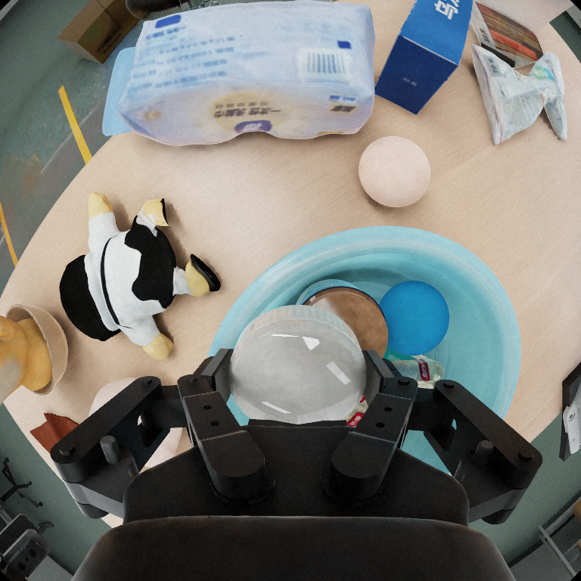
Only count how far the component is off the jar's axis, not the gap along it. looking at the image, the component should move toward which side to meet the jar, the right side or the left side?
the right side

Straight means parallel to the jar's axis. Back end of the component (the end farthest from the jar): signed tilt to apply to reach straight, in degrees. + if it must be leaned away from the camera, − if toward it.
-11.2°

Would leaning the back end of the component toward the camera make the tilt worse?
No
